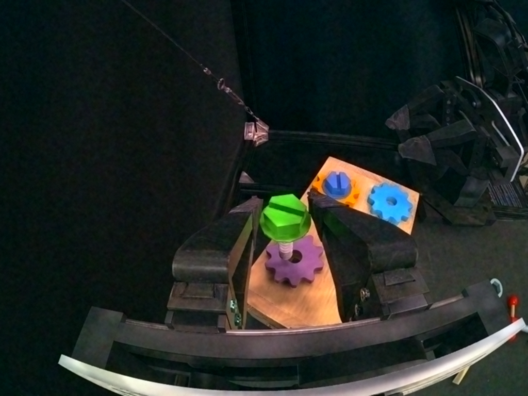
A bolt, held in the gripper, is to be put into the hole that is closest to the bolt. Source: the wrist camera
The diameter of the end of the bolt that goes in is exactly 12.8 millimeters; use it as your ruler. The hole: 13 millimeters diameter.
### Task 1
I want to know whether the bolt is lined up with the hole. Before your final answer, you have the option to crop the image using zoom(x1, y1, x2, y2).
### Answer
zoom(230, 190, 330, 290)
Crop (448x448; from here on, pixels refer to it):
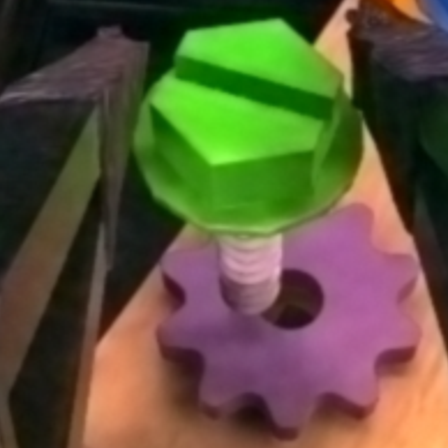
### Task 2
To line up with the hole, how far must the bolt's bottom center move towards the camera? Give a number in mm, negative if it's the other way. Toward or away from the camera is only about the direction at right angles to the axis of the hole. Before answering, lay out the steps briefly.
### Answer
Bottom at [249, 289], hole at [289, 298]
Gap along the axis ≈ 14.8 mm
Pushed straight in, it lands at [249, 321]
Its miss has a component of 24.4 px closer to the camera
Scale that way ≈ 4.59 px/mm
Offset = 24.4 / 4.59 = 5.3 mm
Final answer: -5.3
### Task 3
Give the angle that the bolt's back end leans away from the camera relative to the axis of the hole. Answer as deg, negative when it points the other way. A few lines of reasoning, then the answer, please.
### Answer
If it were straight, the bolt would be seen about 25° from end-on
It's seen about 27° from end-on
Its back end leans 27 - 25 = 2° farther from the camera, so its bottom points closer to the camera
Final answer: 2
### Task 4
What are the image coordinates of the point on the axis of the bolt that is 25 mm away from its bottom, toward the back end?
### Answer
[249, 220]
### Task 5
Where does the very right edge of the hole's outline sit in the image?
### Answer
[323, 299]
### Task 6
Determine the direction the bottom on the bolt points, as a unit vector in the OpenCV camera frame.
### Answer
[0.08, 0.65, 0.75]
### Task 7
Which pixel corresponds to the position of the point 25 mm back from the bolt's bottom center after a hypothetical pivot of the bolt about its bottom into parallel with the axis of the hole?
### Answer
[249, 224]
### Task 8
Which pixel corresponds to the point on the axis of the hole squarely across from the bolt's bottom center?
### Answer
[292, 265]
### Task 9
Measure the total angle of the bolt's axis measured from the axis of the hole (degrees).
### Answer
2
